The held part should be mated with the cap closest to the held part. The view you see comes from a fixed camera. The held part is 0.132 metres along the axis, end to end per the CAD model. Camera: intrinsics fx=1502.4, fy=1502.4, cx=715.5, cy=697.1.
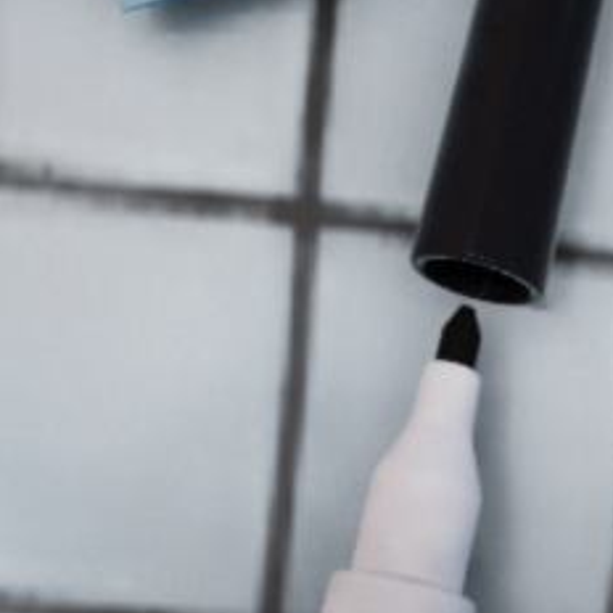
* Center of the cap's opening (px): [476, 281]
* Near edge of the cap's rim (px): [480, 265]
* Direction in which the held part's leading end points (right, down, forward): [0.19, -0.97, 0.13]
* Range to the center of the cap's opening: 17.2 cm
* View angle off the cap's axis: 74°
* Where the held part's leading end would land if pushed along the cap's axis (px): [475, 273]
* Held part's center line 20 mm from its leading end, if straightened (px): [426, 488]
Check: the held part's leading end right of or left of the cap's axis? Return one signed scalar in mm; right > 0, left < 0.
-0.3
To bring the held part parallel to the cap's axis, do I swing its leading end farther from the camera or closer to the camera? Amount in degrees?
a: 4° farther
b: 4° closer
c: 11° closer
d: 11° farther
b
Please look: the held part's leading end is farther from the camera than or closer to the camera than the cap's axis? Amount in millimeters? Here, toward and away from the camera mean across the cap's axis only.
2.7 mm closer
